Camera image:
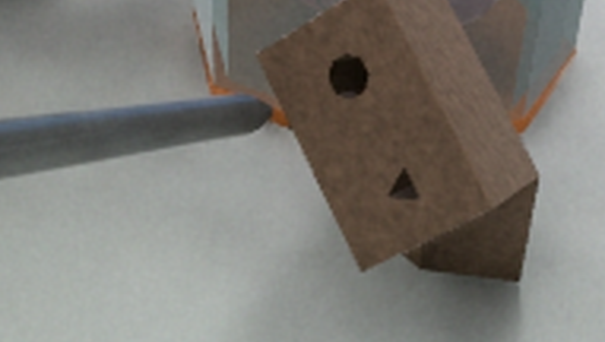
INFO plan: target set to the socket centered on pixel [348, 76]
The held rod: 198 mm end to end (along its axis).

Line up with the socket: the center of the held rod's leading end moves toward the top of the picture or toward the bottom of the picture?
Up
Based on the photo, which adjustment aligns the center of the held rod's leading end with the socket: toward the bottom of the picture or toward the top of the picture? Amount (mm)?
Up, 3.1 mm
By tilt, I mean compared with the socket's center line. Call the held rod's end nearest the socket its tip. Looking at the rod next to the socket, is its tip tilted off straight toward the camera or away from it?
Its tip is tilted off away from the camera.
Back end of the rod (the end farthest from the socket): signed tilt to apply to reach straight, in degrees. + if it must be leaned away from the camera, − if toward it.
2°
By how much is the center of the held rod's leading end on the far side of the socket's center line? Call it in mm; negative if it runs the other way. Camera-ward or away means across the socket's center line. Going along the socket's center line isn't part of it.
10.5
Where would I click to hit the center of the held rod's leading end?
[268, 111]
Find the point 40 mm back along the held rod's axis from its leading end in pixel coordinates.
[94, 136]
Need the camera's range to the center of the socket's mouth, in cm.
14.8 cm
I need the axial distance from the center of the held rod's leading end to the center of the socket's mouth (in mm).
8.6 mm
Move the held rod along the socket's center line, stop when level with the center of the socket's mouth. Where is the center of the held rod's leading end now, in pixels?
[296, 105]
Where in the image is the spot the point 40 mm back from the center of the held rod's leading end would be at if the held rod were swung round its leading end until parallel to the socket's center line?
[87, 148]
